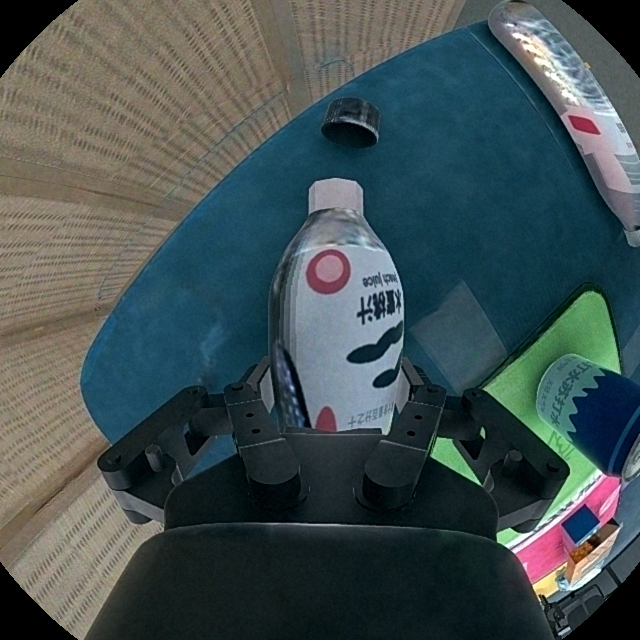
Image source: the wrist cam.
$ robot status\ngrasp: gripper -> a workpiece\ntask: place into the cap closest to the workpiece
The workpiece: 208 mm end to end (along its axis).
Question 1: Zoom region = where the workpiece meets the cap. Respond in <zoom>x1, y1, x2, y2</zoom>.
<zoom>120, 30, 460, 370</zoom>
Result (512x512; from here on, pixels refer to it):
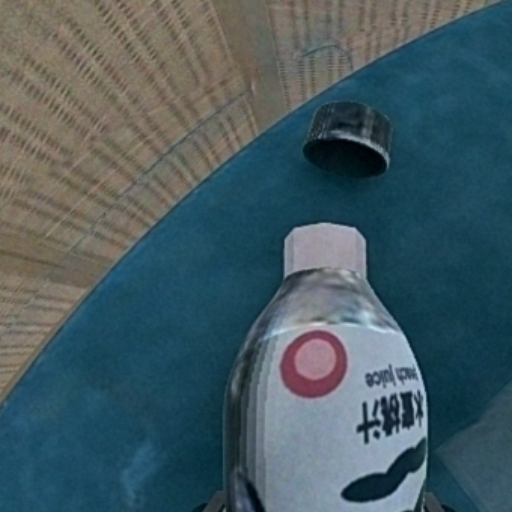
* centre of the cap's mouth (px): (344, 159)
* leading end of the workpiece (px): (324, 239)
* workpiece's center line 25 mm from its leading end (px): (325, 306)
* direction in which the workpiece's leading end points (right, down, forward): [0.00, -1.00, -0.08]
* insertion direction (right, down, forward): [0.20, -0.96, -0.19]
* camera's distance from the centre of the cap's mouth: 17.2 cm
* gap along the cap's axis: 0.0374 m
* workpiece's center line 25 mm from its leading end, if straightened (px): (310, 306)
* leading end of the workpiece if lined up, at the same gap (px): (326, 245)
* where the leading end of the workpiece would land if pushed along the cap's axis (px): (344, 149)
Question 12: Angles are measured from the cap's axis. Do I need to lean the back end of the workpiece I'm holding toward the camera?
No.
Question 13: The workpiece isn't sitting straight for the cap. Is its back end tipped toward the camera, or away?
Toward
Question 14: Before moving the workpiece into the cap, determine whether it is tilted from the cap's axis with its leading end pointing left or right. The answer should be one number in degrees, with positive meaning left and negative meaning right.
12
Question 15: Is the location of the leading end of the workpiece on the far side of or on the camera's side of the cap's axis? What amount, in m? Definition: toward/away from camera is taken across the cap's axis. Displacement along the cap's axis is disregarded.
0.0077 m to the camera's side
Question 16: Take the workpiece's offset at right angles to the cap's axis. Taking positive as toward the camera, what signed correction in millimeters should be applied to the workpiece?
-7.7 mm
